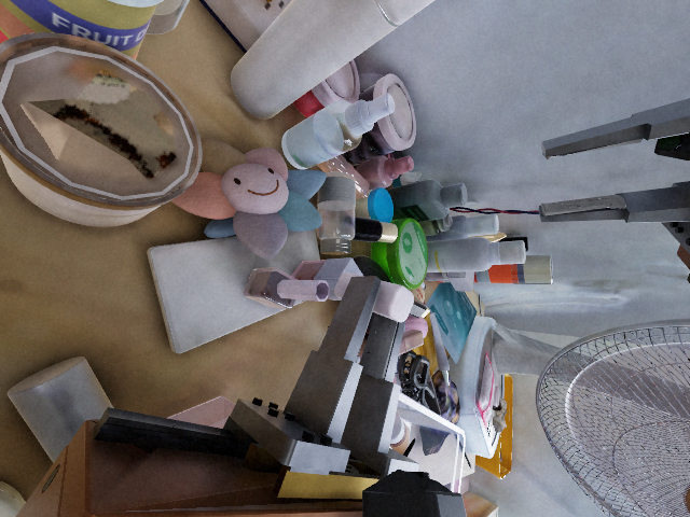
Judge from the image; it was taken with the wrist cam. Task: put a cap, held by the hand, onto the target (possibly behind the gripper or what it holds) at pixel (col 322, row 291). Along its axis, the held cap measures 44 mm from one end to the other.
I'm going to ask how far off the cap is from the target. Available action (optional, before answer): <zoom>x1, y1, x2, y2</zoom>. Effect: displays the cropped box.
<zoom>270, 210, 440, 380</zoom>
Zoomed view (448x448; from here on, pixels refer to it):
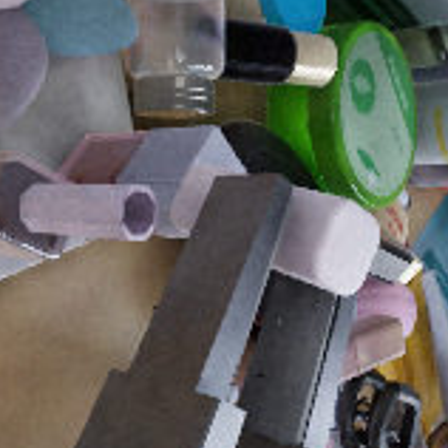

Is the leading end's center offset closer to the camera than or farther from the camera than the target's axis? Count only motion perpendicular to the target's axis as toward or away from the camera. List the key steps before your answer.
Leading end at (201, 202), target at (139, 213)
Gap along the axis ≈ 16.3 mm
Pushed straight on, it lands at (151, 200)
Its miss has a component of 12.0 px farther from the camera
Scale that way ≈ 2.9 px/mm
Offset = 12.0 / 2.9 = 4.1 mm
Answer: Farther

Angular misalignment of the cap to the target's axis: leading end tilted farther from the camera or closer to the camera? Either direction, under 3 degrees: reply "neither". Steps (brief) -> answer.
If it were straight, the cap would be seen about 50° from end-on
It's seen about 40° from end-on
Its rear end leans 50 - 40 = 10° closer to the camera, so its leading end points farther from the camera
Answer: Farther

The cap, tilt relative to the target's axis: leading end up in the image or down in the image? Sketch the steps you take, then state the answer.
Leading end at (201, 202)
30 mm back along its center line: (296, 232)
If it were straight, that would be at (314, 206)
The difference has a component of 26.6 px down in the image
At about 5.05 px/mm, that's 26.6 / 5.05 = 5.3 mm
Its rear end leans asin(5.3 / 30) = 10° that way, so its leading end points up in the image
Answer: Up

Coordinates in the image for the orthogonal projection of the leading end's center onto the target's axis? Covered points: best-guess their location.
(189, 215)

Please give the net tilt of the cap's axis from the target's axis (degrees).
14 degrees
